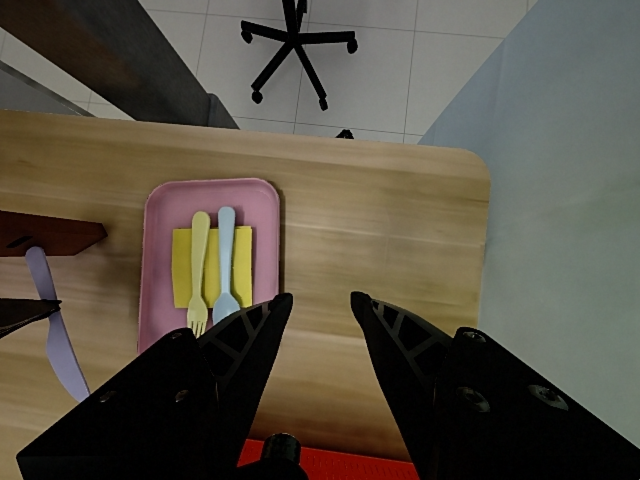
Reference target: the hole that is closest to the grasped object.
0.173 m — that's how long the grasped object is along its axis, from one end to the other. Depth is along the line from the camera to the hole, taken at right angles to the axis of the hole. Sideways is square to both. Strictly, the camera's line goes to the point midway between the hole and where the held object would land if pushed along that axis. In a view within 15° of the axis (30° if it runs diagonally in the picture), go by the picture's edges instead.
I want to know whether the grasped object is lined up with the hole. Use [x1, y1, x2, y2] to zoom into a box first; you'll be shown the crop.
[0, 210, 100, 310]
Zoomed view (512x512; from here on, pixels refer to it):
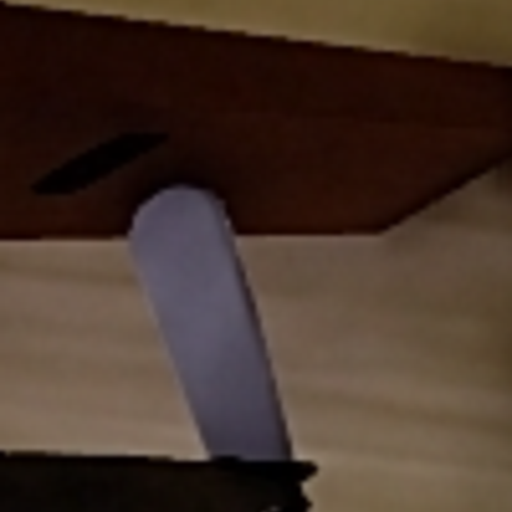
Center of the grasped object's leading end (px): [165, 193]
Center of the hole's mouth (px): [96, 163]
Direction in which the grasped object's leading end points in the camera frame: [-0.52, -0.83, 0.17]
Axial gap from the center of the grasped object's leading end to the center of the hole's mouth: 2.3 mm
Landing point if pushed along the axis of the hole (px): [160, 184]
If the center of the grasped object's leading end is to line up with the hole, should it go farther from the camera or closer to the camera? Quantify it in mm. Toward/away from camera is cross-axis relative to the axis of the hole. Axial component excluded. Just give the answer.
Closer, 13.2 mm
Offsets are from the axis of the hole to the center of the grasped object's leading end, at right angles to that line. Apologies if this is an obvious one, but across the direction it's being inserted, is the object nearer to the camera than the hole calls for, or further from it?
further
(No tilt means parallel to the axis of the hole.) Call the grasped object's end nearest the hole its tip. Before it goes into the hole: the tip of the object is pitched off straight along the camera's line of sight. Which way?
Away from the lens
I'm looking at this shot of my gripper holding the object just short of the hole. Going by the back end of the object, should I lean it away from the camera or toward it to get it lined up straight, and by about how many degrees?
Away from the camera, 4.6°
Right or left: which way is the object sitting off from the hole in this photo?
right
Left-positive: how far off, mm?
-5.7 mm
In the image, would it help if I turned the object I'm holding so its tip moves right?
No
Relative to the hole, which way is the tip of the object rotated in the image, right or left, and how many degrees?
Right, 4.5 degrees
